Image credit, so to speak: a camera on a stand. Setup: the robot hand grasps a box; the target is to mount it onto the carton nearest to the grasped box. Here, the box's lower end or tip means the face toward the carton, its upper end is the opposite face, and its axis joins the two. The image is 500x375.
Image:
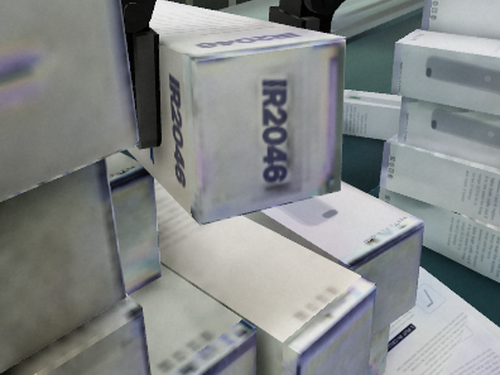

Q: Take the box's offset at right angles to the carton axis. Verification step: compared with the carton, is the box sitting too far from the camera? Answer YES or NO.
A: YES
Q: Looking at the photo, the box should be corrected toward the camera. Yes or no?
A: Yes
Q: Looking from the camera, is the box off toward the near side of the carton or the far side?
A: Far side
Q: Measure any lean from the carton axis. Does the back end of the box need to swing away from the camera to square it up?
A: No
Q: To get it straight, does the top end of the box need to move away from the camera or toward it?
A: Toward
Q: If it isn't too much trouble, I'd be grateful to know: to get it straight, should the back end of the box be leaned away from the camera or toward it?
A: Toward
